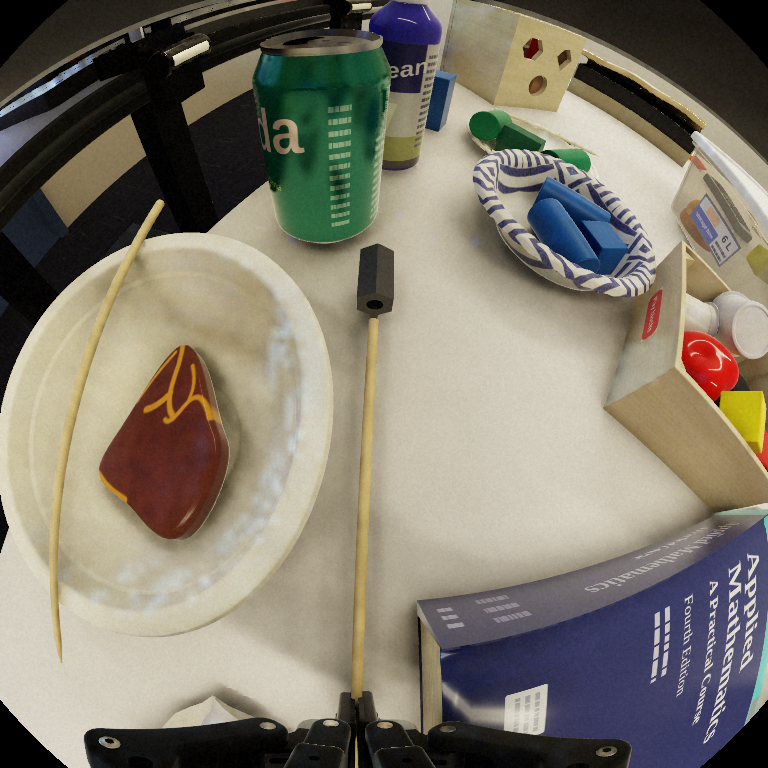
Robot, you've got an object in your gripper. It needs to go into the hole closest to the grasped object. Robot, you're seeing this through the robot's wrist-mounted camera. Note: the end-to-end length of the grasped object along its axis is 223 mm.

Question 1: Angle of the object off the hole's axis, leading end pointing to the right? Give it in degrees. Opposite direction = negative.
1

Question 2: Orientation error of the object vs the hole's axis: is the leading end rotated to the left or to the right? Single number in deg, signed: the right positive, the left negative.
1

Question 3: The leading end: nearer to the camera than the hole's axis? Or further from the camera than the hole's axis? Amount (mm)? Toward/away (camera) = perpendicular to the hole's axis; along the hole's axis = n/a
Further, 3 mm

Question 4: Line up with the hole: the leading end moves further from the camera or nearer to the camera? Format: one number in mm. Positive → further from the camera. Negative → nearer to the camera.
-3

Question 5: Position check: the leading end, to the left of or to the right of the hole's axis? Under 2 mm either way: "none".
none

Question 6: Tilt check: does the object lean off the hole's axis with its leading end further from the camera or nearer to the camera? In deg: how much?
0°
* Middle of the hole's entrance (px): (374, 304)
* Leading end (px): (373, 320)
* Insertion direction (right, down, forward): [0.02, -0.93, 0.38]
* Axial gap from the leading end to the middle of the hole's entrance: 6 mm
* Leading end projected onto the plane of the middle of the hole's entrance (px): (374, 309)
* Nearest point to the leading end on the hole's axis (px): (374, 315)
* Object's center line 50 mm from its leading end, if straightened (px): (369, 425)
